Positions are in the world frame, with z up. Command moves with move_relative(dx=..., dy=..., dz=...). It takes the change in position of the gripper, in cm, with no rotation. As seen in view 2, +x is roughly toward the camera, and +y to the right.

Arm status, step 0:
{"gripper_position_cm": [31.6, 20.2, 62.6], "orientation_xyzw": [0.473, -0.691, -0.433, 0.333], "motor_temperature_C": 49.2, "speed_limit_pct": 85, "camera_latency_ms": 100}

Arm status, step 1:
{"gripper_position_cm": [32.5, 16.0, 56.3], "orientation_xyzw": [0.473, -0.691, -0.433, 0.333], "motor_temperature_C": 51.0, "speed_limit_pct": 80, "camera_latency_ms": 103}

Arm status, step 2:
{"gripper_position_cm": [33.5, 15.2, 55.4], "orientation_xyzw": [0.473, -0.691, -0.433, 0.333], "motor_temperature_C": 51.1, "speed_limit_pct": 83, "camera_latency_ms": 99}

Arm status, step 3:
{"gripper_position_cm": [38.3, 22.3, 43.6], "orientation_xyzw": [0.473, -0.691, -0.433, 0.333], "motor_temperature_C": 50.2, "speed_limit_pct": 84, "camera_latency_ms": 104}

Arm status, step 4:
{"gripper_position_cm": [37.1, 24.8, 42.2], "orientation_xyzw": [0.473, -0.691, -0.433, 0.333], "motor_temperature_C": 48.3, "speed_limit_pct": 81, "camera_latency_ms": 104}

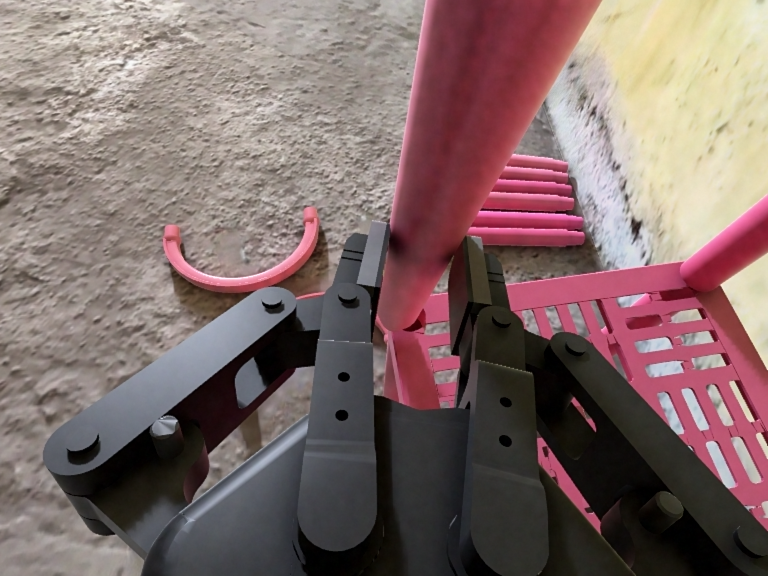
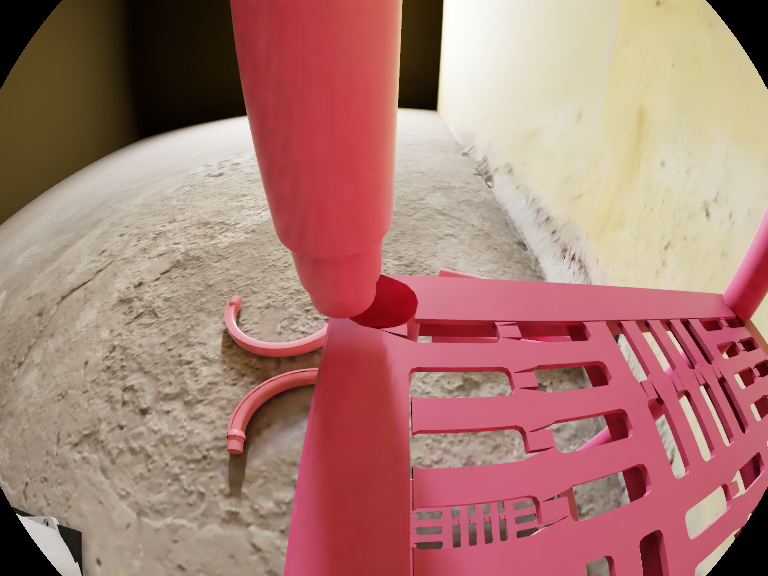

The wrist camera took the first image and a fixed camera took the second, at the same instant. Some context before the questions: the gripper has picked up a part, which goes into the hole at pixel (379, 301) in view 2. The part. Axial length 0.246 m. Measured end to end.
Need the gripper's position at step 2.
[33.5, 15.2, 55.4]
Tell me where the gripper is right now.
[37.1, 24.8, 42.2]
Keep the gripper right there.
move_relative(dx=0.0, dy=0.0, dz=0.0)
